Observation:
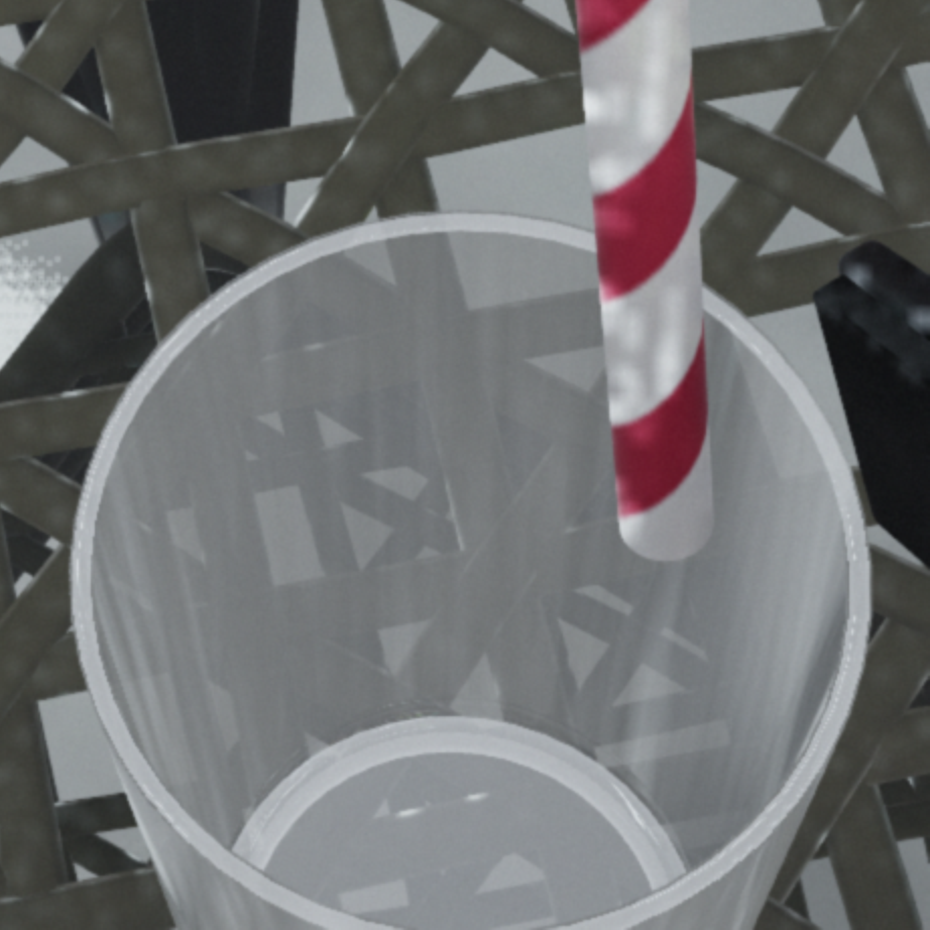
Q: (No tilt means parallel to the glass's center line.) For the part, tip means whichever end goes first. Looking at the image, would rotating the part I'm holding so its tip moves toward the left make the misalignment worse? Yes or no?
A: No
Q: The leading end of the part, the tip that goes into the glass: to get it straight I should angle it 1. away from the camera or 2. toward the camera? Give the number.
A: 1
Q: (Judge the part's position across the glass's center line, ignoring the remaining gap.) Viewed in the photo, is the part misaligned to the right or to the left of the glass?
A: Right
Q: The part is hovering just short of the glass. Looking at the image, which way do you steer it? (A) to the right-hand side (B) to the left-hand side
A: B
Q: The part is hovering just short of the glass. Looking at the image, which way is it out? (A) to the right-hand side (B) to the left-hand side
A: A
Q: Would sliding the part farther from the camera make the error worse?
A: Yes
